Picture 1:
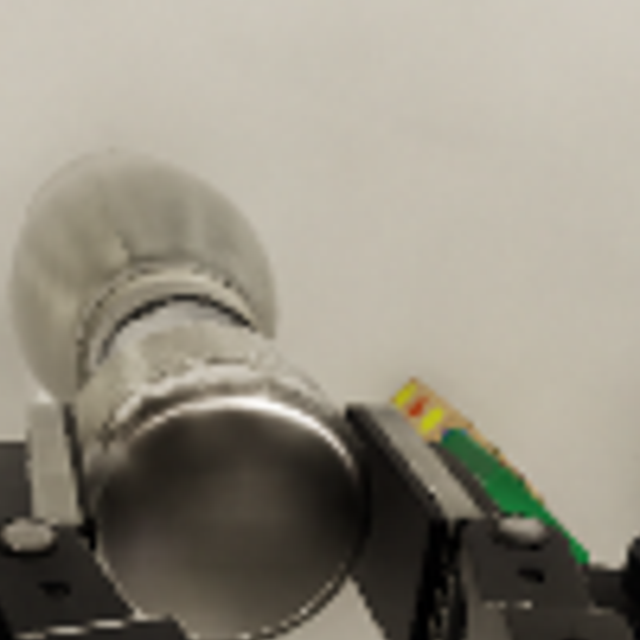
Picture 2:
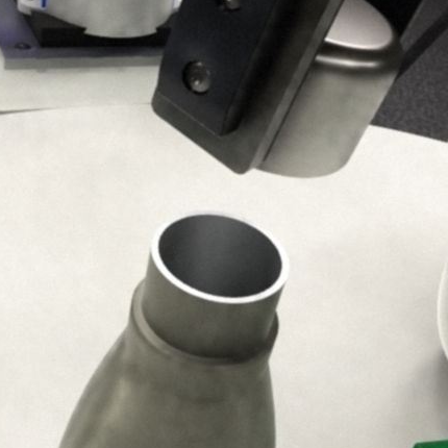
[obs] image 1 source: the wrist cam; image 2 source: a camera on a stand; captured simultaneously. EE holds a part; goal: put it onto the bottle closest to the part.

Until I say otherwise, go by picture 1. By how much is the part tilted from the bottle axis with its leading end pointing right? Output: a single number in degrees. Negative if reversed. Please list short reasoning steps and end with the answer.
Leading end at (195, 449)
20 mm back along its center line: (222, 510)
If it were straight, that would be at (213, 491)
The difference has a component of 9.9 px right
At about 7.66 px/mm, that's 9.9 / 7.66 = 1.3 mm
Its back end leans asin(1.3 / 20) = 4° that way, so its leading end points left
Answer: -4
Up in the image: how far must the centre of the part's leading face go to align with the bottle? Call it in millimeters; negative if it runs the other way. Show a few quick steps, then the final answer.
Leading end at (195, 449), bottle at (183, 385)
Gap along the axis ≈ 36.6 mm
Pushed straight on, it lands at (170, 393)
Its miss has a component of 7.7 px down in the image
Scale that way ≈ 5.62 px/mm
Offset = 7.7 / 5.62 = 1.4 mm
Answer: 1.4
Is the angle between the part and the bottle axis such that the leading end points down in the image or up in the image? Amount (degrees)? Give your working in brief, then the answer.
Leading end at (195, 449)
20 mm back along its center line: (222, 510)
If it were straight, that would be at (213, 491)
The difference has a component of 19.8 px down in the image
At about 7.39 px/mm, that's 19.8 / 7.39 = 2.7 mm
Its back end leans asin(2.7 / 20) = 8° that way, so its leading end points up in the image
Answer: 8° up
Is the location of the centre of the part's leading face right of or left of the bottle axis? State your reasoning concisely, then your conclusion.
Leading end at (195, 449), bottle at (183, 385)
Gap along the axis ≈ 36.6 mm
Pushed straight on, it lands at (170, 393)
Its miss has a component of 12.4 px left
Scale that way ≈ 5.71 px/mm
Offset = 12.4 / 5.71 = 2.2 mm
Answer: left
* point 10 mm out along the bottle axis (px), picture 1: (189, 398)
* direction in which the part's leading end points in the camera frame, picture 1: [-0.06, -0.37, 0.93]
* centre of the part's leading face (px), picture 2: (256, 120)
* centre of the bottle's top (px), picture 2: (220, 253)
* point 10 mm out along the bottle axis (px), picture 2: (229, 218)
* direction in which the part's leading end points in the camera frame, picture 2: [-0.34, 0.75, 0.58]
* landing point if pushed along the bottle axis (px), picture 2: (220, 260)
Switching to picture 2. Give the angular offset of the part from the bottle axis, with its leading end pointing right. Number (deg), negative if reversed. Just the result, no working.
-9
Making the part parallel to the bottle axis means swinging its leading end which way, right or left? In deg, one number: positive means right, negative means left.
9
